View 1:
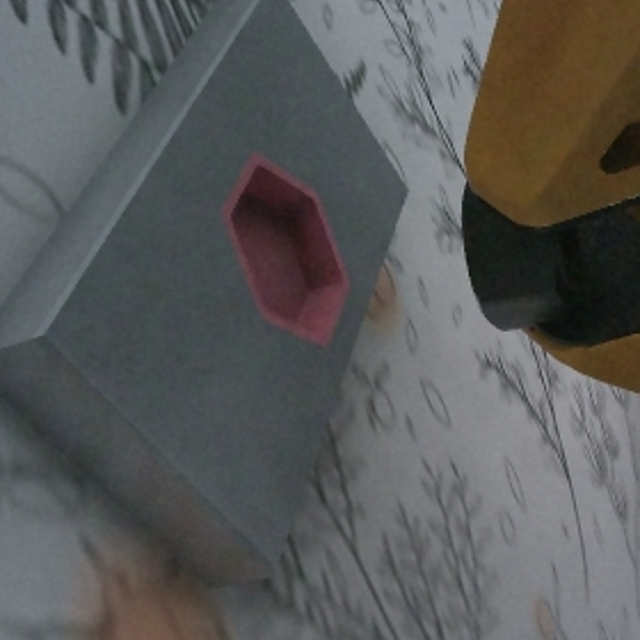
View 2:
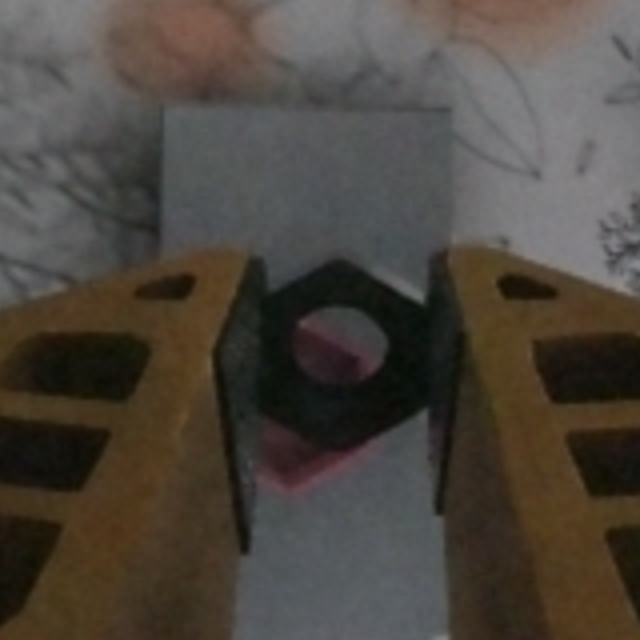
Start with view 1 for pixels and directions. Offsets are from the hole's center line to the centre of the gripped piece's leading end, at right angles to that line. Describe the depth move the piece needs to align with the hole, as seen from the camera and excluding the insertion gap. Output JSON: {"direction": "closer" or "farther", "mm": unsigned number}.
{"direction": "farther", "mm": 14}
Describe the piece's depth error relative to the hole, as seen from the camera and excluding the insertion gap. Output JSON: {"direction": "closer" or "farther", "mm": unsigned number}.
{"direction": "closer", "mm": 14}
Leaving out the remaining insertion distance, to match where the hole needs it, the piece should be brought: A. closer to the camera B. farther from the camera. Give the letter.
B
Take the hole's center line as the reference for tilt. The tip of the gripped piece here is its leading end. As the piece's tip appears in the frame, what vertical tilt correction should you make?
Tip tilted down
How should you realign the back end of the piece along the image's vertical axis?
Tilt it up
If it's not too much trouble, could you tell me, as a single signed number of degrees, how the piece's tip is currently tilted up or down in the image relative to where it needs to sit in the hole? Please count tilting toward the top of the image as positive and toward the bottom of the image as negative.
+9°
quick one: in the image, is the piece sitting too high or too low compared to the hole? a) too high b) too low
b
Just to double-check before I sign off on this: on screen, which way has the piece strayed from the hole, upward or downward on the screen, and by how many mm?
Downward, 7 mm
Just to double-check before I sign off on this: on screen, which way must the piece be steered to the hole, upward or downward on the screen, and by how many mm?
Upward, 7 mm
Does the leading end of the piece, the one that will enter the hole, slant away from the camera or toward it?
toward
